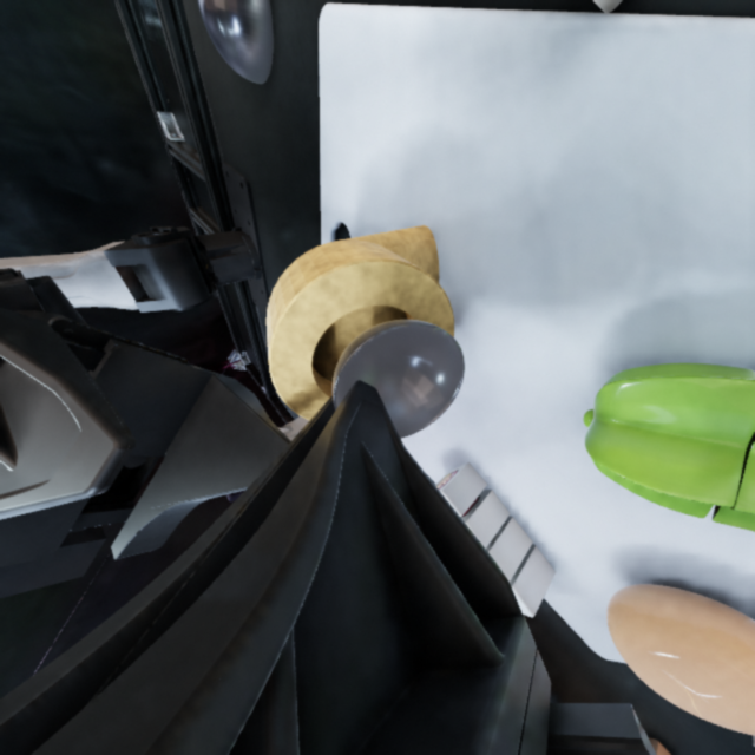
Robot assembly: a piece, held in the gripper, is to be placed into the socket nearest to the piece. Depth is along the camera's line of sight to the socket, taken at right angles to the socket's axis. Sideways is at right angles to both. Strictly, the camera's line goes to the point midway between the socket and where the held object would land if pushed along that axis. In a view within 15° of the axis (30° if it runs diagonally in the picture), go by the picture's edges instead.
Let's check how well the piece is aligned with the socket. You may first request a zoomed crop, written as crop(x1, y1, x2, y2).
crop(260, 240, 470, 450)
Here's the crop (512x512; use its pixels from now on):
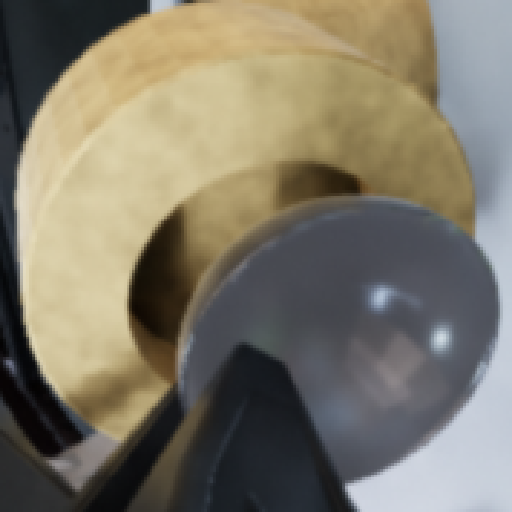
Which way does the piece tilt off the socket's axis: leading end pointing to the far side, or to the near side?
far side
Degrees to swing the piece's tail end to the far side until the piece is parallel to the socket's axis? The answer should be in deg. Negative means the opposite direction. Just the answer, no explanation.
5.1
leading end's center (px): (295, 286)
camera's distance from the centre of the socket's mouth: 11.7 cm
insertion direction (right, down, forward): [-0.34, -0.58, 0.74]
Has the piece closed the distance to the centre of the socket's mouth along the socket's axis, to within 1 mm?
yes
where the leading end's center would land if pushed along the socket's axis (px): (294, 284)
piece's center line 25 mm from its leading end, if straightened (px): (352, 371)
